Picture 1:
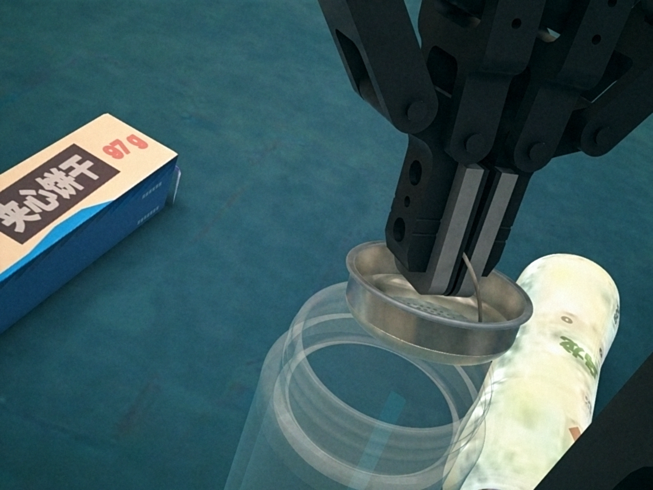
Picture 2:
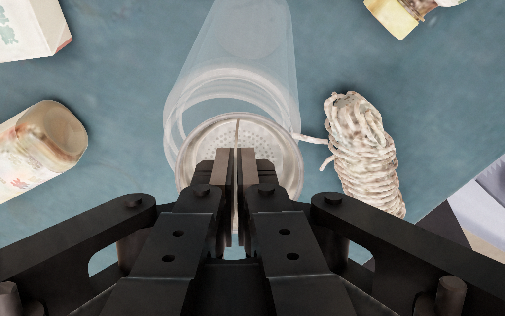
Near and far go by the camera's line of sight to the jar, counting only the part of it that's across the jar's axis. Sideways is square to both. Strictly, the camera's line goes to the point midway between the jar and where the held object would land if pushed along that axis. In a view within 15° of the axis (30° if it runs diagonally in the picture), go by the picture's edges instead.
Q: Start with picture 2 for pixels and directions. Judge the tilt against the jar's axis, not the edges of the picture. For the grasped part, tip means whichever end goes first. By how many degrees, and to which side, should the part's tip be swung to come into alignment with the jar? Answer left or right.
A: 2 degrees, right
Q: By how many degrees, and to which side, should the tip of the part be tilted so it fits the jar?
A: 2° to the right
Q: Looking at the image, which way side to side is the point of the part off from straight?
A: Left
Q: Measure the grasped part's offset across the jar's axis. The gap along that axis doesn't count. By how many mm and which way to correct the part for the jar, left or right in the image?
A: 6.1 mm left
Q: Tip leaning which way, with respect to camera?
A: Away from the camera.
